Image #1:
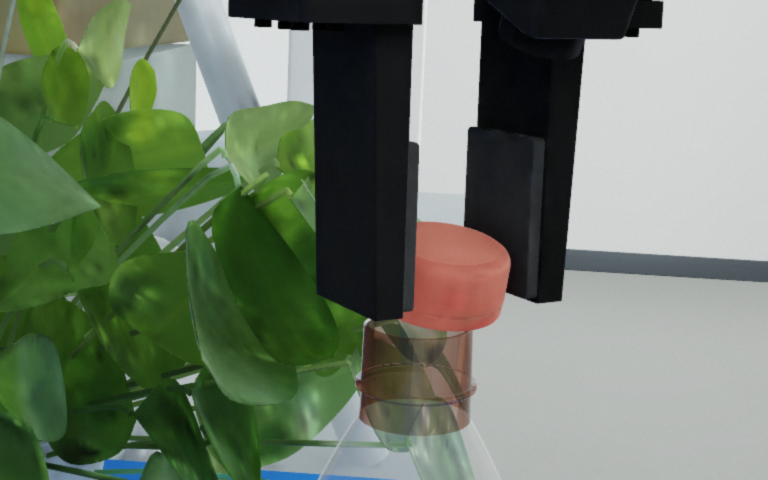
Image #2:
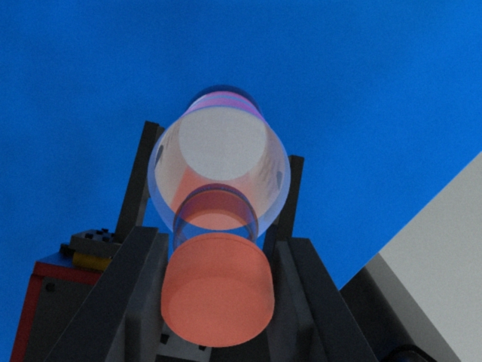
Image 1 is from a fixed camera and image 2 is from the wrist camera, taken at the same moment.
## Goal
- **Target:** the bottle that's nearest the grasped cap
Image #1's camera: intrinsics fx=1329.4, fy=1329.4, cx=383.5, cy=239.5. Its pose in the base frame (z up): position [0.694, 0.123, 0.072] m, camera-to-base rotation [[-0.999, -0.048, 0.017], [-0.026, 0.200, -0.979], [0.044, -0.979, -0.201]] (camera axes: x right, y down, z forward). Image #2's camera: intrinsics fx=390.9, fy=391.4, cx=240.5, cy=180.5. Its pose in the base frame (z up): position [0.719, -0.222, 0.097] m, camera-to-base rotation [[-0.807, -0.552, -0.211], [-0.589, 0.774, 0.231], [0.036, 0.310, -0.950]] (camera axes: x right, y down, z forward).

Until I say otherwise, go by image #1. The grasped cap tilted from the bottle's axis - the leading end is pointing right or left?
left

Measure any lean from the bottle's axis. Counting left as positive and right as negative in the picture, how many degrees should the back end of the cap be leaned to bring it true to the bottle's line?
5.6°

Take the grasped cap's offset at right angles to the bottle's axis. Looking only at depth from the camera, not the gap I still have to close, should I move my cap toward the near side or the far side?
Toward the far side.

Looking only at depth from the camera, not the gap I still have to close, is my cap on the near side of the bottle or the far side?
It's on the near side.

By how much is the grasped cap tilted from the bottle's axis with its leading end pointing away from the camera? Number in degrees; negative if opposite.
9.9

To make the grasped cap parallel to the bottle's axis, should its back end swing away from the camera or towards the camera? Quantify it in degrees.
away, 9.9°
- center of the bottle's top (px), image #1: (418, 325)
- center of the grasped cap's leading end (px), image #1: (436, 303)
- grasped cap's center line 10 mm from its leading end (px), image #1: (443, 263)
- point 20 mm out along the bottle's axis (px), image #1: (422, 240)
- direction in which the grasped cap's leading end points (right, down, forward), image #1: [-0.13, 0.92, 0.37]
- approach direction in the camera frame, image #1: [-0.04, 0.98, 0.20]
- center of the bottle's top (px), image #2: (214, 248)
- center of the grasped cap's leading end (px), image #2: (219, 272)
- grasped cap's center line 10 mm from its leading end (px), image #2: (217, 298)
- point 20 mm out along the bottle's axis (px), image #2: (212, 285)
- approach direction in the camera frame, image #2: [-0.04, -0.31, 0.95]
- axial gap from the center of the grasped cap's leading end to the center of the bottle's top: 6.1 mm
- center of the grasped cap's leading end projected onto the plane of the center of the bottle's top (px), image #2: (219, 261)
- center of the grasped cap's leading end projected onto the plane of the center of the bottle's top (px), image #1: (435, 329)
